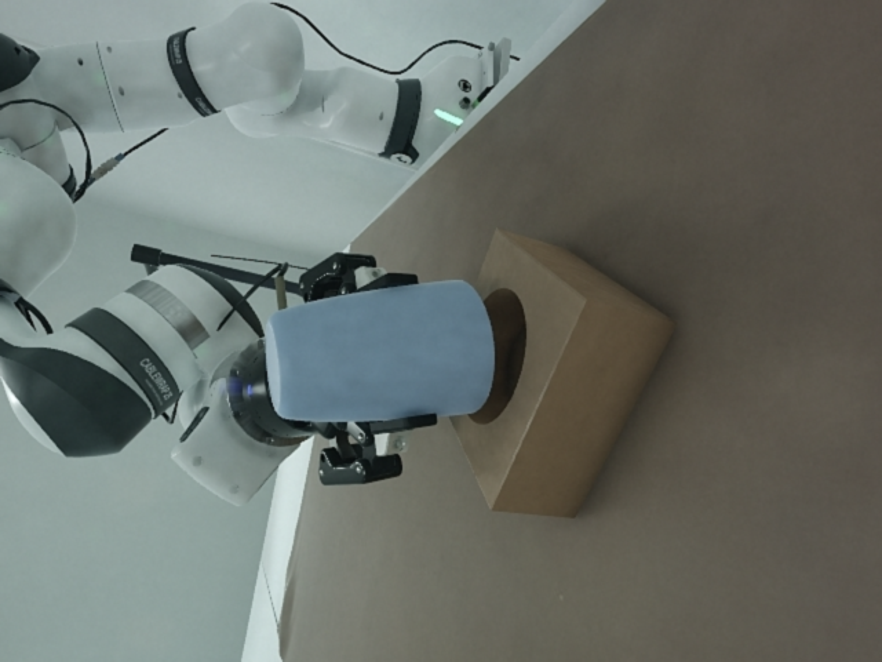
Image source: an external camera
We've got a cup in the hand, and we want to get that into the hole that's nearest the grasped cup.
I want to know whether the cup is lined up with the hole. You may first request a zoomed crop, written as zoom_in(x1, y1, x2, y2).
zoom_in(220, 150, 650, 580)
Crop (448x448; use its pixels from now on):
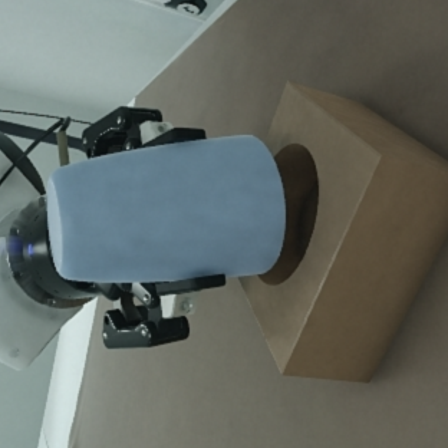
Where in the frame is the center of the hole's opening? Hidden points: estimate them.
(280, 213)
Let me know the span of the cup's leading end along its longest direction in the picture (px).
139
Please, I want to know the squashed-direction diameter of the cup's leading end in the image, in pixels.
63
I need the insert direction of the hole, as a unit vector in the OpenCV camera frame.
[0.92, 0.20, 0.35]
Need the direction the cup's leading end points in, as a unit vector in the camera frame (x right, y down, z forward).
[0.90, -0.08, 0.42]
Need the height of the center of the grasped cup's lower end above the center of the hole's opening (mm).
21.0
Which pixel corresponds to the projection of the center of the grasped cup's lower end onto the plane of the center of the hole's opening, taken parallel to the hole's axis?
(283, 211)
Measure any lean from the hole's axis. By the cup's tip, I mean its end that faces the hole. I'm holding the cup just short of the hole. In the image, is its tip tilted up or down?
Up
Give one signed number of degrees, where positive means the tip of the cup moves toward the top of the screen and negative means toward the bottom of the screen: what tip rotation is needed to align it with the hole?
-16
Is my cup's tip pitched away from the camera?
Yes.
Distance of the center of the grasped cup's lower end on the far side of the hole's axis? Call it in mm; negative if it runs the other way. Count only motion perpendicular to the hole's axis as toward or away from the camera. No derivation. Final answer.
-3.8
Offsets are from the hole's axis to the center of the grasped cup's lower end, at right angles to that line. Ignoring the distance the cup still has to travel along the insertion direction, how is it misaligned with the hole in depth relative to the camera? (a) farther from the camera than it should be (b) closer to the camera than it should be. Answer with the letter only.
b
